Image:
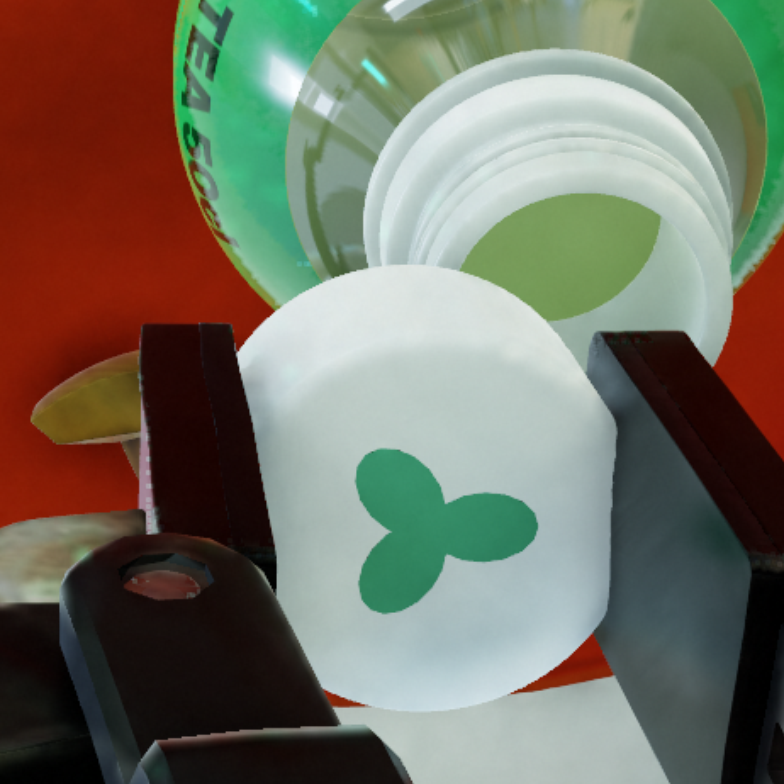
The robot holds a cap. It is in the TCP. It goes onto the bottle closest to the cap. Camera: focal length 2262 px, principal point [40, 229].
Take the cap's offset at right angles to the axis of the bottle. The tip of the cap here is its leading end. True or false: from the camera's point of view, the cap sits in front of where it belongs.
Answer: False
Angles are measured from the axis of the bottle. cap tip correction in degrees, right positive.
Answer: 5.9
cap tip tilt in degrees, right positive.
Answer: -5.9
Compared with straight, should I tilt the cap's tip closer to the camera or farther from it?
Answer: Closer to the camera.
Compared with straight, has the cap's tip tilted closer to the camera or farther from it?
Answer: Farther from the camera.
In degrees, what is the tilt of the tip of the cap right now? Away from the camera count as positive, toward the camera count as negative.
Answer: +5.5°
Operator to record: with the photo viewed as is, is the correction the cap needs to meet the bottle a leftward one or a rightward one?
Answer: Rightward
